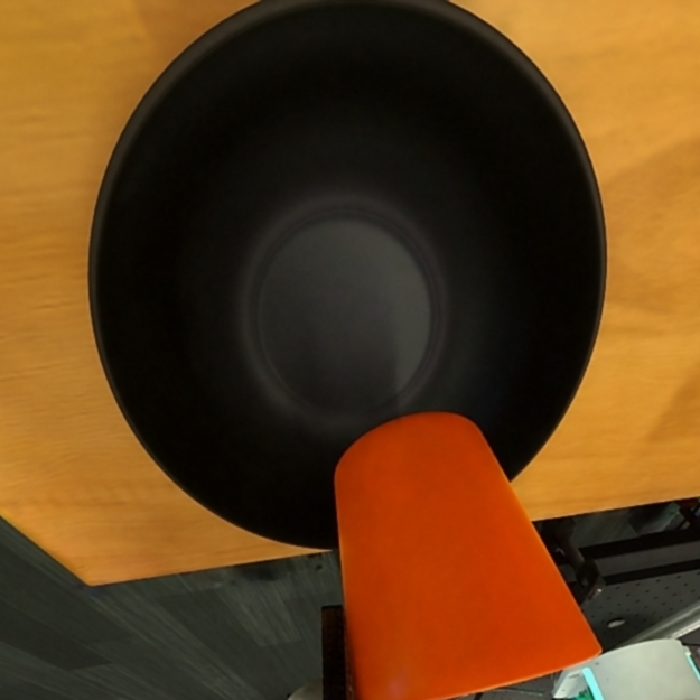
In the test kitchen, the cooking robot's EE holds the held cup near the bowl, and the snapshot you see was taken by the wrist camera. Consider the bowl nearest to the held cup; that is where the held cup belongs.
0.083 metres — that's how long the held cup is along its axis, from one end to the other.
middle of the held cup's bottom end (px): (405, 458)
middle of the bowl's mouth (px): (366, 408)
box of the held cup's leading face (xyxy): [335, 408, 474, 494]
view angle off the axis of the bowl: 32.0°
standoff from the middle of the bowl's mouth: 16 mm
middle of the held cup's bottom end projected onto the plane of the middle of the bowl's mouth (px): (397, 432)
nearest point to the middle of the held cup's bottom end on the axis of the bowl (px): (372, 434)
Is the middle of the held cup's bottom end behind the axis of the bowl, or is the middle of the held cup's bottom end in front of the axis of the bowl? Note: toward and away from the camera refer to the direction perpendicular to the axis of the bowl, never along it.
behind
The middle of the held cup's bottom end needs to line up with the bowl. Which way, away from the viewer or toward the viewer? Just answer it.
toward
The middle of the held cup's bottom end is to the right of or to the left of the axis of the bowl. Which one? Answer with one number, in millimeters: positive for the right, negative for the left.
9
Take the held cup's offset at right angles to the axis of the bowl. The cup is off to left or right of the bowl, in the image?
Right
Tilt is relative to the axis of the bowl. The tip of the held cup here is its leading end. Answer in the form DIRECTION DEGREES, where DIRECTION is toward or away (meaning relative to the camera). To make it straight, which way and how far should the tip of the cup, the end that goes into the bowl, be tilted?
away 20.3
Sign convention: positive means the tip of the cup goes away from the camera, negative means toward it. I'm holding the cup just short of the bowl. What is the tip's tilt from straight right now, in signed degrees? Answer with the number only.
-20.3
